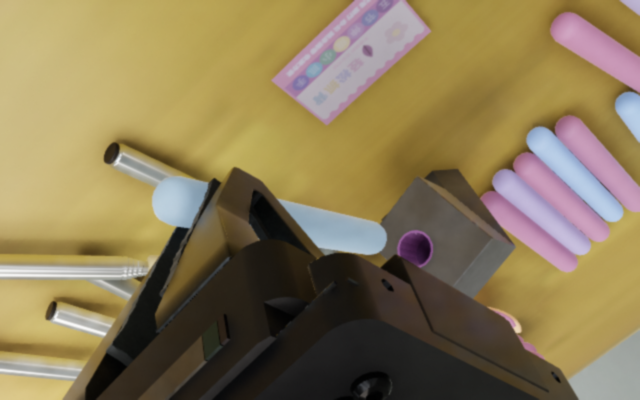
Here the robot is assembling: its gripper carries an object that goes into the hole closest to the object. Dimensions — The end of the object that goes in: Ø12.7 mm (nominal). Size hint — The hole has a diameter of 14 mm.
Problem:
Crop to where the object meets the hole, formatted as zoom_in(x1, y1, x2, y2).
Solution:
zoom_in(300, 160, 460, 320)
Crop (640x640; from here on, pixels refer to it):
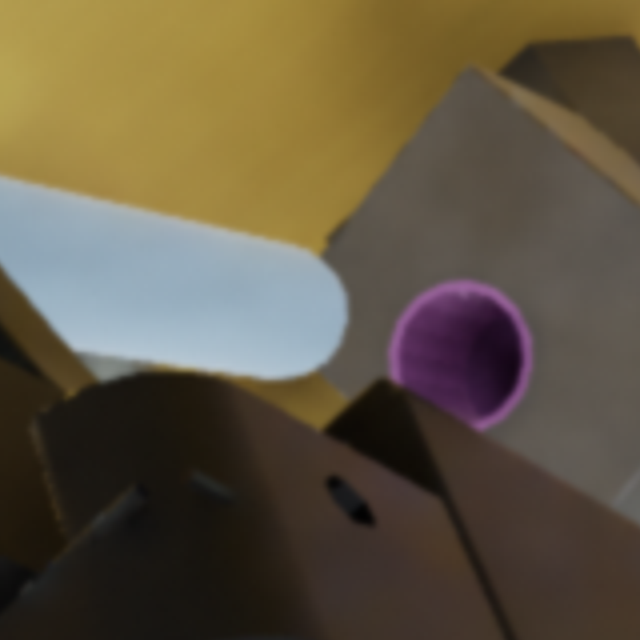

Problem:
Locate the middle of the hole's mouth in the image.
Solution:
(459,357)

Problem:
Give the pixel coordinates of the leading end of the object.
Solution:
(297,314)

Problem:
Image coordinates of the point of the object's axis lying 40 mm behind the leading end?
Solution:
(57,268)

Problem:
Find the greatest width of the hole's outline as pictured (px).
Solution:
136 px

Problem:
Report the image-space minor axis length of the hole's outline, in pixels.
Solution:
125 px

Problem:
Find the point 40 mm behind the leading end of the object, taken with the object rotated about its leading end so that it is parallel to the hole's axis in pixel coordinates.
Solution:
(84,260)

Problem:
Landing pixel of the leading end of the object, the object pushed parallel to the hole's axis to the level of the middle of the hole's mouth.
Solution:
(438,350)

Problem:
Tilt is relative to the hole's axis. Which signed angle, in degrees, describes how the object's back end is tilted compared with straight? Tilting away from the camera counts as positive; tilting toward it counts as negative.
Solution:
+3°

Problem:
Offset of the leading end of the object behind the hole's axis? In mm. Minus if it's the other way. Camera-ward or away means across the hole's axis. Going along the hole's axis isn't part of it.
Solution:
2.5
